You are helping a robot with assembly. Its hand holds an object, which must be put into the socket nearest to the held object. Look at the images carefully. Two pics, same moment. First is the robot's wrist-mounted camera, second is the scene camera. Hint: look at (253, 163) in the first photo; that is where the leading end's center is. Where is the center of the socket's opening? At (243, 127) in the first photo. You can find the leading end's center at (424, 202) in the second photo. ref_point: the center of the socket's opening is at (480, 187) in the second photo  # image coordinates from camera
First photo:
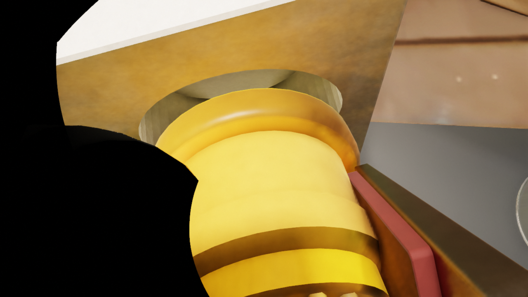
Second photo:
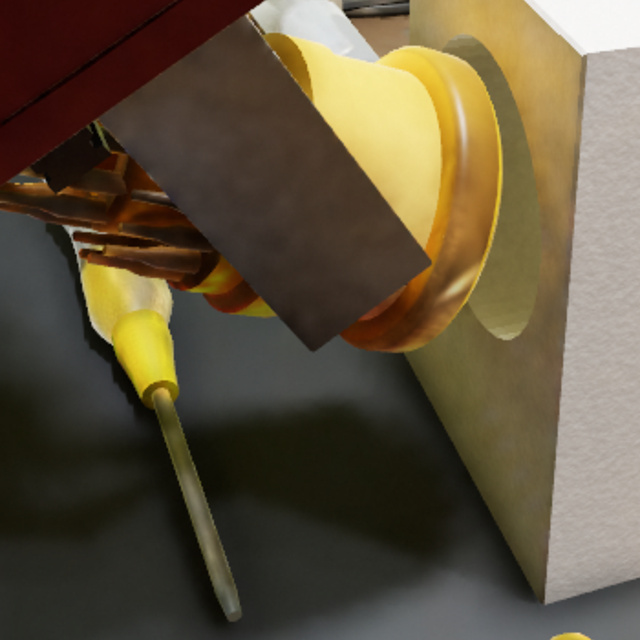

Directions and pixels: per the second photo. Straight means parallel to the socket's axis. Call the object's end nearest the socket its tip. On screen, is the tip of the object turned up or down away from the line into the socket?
down

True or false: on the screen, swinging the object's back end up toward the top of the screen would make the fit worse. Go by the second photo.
True

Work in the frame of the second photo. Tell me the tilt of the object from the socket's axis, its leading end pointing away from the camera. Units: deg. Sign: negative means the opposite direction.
+15

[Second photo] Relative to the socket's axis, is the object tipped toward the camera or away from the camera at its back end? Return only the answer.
Toward

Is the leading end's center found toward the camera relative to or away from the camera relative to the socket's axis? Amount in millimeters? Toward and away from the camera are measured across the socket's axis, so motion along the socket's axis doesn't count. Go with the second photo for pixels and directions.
0 mm
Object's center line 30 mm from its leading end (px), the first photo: (271, 262)
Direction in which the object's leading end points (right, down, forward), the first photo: [-0.16, -0.72, 0.67]
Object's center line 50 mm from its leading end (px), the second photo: (169, 157)
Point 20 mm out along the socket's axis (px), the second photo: (379, 203)
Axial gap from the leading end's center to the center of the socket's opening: 11 mm
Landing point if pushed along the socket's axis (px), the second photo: (481, 193)
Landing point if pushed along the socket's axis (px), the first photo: (247, 127)

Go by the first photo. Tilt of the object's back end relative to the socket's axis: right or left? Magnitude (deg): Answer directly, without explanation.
0°

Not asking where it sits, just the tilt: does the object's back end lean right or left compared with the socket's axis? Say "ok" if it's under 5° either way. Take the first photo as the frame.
ok
